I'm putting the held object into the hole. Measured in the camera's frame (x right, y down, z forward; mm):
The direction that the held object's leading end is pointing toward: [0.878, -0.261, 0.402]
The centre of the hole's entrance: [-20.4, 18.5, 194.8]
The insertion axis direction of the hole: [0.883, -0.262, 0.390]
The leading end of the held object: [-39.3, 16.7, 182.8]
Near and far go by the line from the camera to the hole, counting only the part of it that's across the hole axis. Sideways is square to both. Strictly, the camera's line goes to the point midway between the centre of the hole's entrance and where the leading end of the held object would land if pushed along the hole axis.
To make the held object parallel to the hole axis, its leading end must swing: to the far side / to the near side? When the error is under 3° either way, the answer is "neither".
neither

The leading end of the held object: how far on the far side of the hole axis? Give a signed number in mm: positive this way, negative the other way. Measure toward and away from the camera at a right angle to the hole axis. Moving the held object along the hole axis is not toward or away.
-5

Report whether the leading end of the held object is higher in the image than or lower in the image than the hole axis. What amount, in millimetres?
7 mm higher

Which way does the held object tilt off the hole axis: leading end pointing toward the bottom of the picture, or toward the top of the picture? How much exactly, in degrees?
0°
